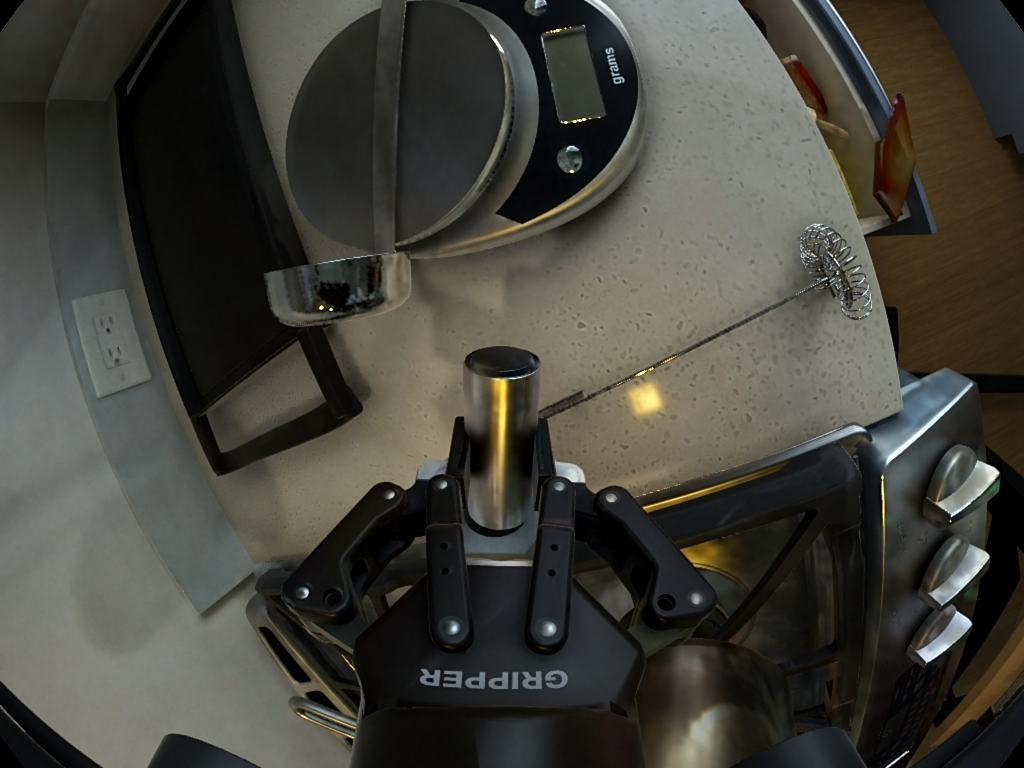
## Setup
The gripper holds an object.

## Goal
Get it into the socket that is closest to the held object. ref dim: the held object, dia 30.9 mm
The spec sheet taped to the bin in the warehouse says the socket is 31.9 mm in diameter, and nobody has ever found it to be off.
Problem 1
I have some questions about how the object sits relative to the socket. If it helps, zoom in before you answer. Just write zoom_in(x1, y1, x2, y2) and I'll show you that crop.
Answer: zoom_in(320, 290, 650, 620)
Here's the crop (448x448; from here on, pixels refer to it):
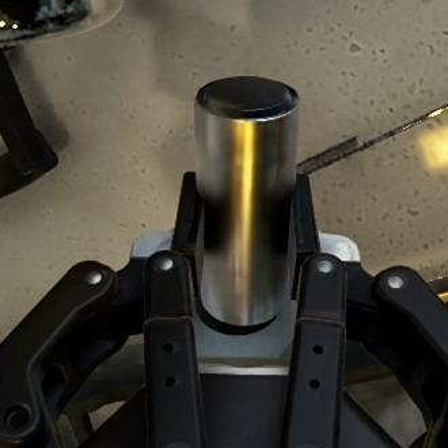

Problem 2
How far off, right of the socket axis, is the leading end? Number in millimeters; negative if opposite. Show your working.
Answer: Leading end at (243, 294), socket at (238, 301)
Gap along the axis ≈ 3.8 mm
Pushed straight in, it lands at (244, 301)
Its miss has a component of 5.6 px right
Scale that way ≈ 2.72 px/mm
Offset = 5.6 / 2.72 = 2.1 mm
=> 2.1

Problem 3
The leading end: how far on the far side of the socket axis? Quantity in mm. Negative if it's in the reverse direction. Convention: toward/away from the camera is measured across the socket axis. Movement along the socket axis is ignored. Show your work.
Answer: Leading end at (243, 294), socket at (238, 301)
Gap along the axis ≈ 3.8 mm
Pushed straight in, it lands at (244, 301)
Its miss has a component of 0.7 px toward the camera
Scale that way ≈ 2.07 px/mm
Offset = 0.7 / 2.07 = 0.3 mm
=> -0.3

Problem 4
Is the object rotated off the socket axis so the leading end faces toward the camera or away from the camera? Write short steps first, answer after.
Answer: If it were straight, the object would be seen about 40° from end-on
It's seen about 46° from end-on
Its tail end leans 46 - 40 = 6° away from the camera, so its leading end points toward the camera
=> toward

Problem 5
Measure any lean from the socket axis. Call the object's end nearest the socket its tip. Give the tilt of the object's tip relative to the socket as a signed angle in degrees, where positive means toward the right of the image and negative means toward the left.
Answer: -4°

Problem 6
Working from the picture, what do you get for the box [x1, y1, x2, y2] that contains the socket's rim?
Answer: [195, 269, 281, 335]

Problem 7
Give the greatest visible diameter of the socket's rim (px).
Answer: 87 px

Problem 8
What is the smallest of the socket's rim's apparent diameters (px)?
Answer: 66 px

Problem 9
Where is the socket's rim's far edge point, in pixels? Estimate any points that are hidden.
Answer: (236, 269)

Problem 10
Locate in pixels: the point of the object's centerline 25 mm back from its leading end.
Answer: (244, 242)

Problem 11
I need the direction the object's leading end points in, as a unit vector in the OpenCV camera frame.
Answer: [-0.03, 0.88, 0.47]

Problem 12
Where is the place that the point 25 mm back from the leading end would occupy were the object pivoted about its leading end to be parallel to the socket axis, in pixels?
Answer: (240, 246)
